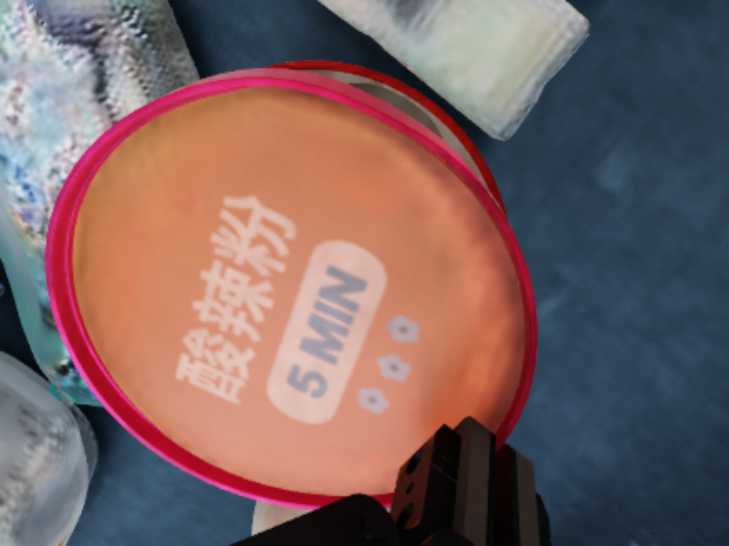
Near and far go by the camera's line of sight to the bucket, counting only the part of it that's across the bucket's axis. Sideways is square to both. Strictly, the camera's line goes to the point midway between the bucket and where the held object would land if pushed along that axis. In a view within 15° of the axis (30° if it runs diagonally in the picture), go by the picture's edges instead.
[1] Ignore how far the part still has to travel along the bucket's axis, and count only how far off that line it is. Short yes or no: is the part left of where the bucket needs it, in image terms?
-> Yes
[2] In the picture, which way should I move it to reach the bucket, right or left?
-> right
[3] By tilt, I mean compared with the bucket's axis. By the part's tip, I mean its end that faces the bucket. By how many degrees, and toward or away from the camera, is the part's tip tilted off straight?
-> 10 degrees, toward the camera.
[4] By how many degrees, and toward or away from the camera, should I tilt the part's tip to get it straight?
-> 10 degrees, away from the camera.
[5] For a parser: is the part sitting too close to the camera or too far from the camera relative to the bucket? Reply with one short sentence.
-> It is too far from the camera.
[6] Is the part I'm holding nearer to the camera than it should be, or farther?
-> It's farther than it should be.
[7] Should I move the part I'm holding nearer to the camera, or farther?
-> I should move it nearer.
